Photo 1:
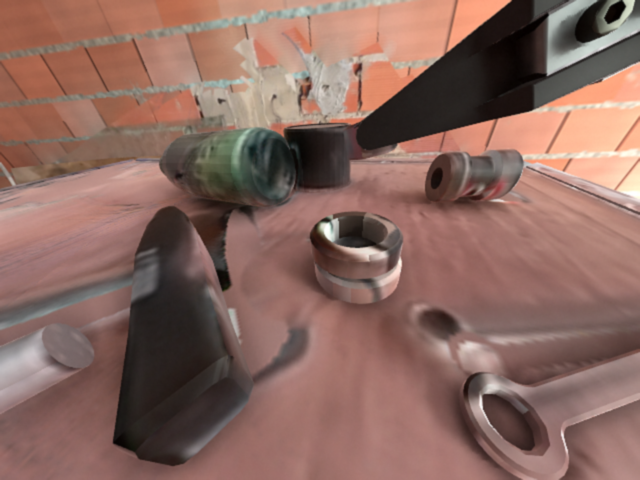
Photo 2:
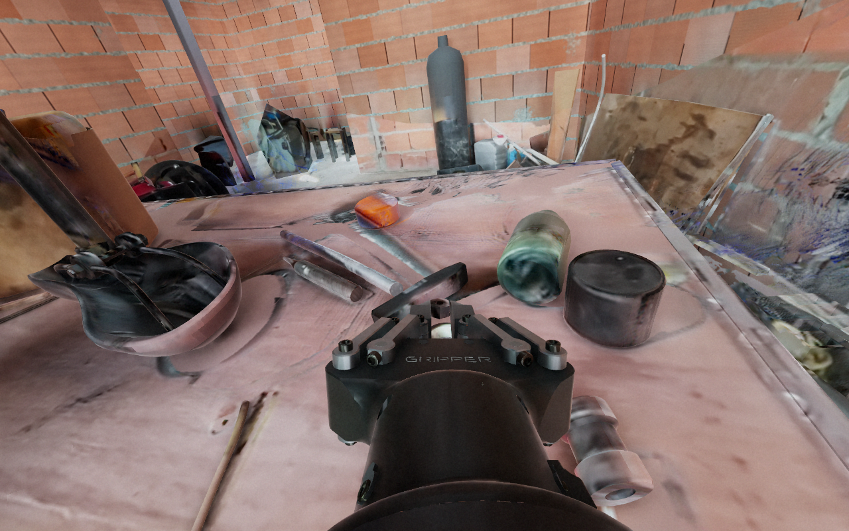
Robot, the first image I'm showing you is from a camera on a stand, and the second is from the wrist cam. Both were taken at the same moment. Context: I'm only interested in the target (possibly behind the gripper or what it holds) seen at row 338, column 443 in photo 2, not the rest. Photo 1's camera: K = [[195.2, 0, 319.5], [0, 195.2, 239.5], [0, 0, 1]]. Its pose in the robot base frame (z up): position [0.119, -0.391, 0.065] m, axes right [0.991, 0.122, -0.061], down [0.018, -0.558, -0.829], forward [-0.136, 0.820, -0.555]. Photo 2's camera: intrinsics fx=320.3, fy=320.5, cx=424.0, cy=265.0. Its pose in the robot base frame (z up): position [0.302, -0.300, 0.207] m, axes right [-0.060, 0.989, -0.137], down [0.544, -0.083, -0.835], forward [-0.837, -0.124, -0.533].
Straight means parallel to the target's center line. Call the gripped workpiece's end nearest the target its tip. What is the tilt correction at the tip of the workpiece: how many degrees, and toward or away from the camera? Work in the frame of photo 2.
11.1° away from the camera
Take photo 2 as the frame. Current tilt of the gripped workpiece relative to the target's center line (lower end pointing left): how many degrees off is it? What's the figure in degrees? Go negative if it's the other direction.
7.7
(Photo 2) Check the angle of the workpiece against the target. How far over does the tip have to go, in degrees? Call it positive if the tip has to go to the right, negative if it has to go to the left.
+7.7°
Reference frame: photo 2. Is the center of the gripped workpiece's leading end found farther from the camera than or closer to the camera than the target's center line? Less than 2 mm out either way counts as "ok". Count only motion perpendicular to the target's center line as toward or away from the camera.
Closer
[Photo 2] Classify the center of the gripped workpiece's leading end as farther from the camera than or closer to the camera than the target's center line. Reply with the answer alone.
Closer
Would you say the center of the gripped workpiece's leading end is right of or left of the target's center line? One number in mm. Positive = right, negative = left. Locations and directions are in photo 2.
-0.7
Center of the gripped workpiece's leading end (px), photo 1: (372, 154)
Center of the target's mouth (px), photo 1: (354, 229)
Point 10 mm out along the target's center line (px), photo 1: (355, 207)
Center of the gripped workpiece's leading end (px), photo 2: (439, 314)
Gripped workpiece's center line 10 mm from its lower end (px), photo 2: (439, 302)
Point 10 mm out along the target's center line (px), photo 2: (442, 328)
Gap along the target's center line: 28.9 mm
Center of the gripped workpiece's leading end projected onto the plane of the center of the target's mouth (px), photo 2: (443, 342)
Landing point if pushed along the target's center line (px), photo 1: (366, 230)
